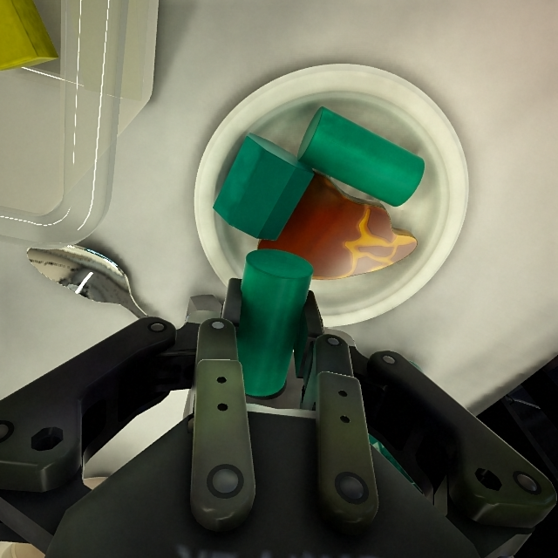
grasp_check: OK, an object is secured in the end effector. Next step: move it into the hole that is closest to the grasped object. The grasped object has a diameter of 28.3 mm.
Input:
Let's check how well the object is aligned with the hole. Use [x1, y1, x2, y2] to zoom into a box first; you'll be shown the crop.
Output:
[110, 210, 390, 490]
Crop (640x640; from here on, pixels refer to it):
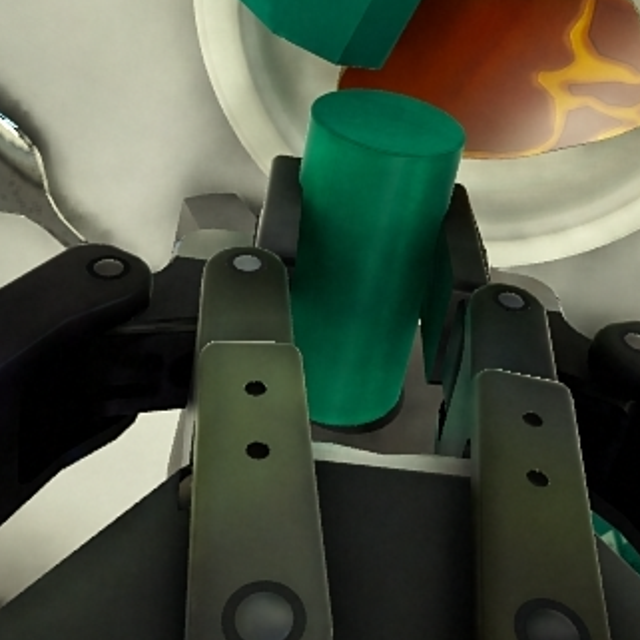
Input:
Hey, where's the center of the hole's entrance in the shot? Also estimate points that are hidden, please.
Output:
(339, 380)
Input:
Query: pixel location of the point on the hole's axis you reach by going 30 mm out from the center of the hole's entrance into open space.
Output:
(375, 282)
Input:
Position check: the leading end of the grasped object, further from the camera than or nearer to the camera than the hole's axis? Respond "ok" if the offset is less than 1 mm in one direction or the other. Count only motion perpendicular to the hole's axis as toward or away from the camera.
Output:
Nearer
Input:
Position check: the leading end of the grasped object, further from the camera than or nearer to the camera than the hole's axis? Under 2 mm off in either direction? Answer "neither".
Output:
Nearer
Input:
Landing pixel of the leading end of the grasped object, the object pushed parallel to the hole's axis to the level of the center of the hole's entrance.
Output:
(315, 430)
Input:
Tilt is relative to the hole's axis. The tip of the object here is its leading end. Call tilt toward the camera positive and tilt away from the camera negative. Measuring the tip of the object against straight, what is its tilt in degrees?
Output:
+3°
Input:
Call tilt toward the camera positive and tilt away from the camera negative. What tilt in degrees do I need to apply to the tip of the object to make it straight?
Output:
-3°
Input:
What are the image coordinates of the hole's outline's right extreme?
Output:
(403, 403)
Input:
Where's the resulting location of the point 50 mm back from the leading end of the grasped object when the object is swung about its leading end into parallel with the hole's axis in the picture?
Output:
(403, 180)
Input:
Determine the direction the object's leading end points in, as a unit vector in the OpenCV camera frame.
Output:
[-0.19, 0.89, 0.42]
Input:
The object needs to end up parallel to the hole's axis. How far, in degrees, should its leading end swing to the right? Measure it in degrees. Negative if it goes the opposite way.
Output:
-6
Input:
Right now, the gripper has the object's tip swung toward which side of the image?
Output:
Right
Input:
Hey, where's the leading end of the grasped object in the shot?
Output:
(334, 377)
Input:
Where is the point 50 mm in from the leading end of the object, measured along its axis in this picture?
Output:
(379, 165)
